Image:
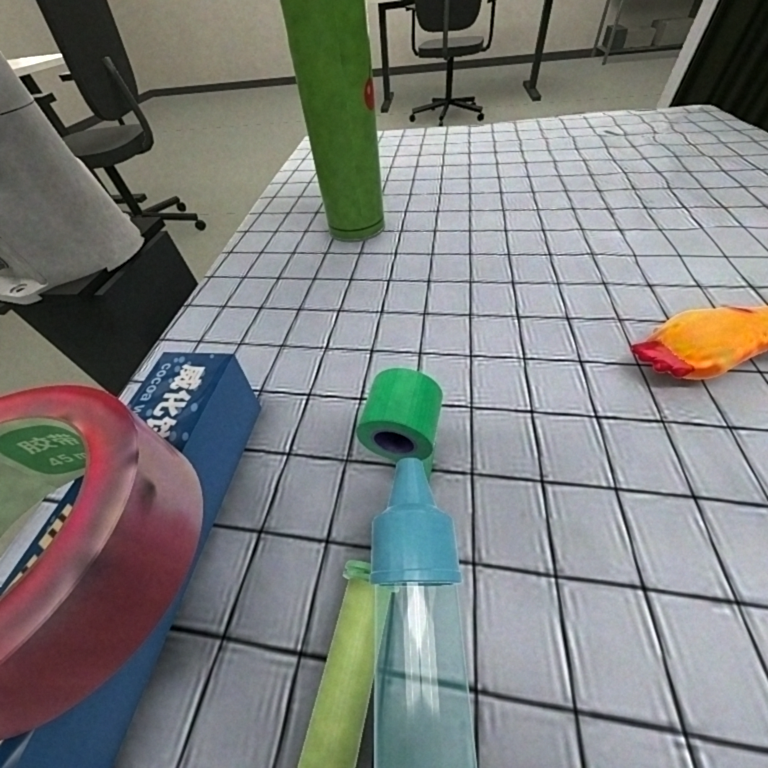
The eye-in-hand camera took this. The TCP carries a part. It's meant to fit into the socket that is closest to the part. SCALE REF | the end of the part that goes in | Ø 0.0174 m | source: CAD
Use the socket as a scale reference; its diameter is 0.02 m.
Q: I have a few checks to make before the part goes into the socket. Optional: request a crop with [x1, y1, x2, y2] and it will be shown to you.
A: [310, 420, 500, 610]
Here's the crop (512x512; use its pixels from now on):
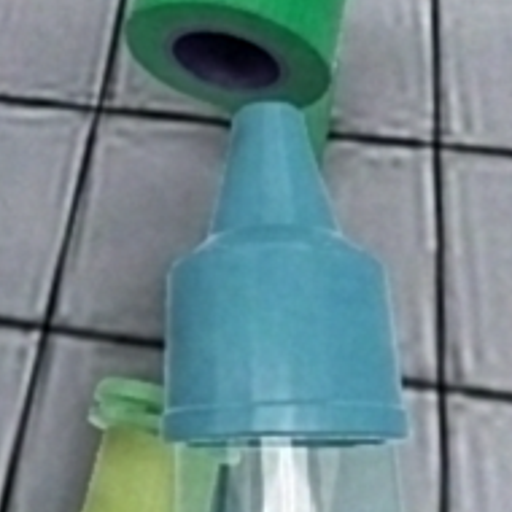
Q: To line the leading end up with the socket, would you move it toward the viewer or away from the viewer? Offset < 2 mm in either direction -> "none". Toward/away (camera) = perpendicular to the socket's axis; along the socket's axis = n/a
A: Away
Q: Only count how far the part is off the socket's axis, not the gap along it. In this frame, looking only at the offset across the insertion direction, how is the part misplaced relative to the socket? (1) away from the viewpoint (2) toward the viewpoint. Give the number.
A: 2
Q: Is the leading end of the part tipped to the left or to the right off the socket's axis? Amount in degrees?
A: 15.0 degrees left
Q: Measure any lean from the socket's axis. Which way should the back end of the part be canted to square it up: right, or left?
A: It should be canted left.
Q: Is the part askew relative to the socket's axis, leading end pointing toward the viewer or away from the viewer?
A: Toward
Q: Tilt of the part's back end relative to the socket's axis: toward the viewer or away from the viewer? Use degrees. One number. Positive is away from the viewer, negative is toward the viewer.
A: +4.0
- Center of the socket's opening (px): x=225, y=61
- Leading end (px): x=267, y=111
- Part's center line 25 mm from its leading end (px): x=275, y=269
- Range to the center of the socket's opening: 16.7 cm
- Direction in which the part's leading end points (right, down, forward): [-0.01, -0.84, 0.54]
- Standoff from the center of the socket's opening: 10 mm
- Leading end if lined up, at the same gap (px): x=212, y=111
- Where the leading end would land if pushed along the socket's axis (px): x=279, y=60
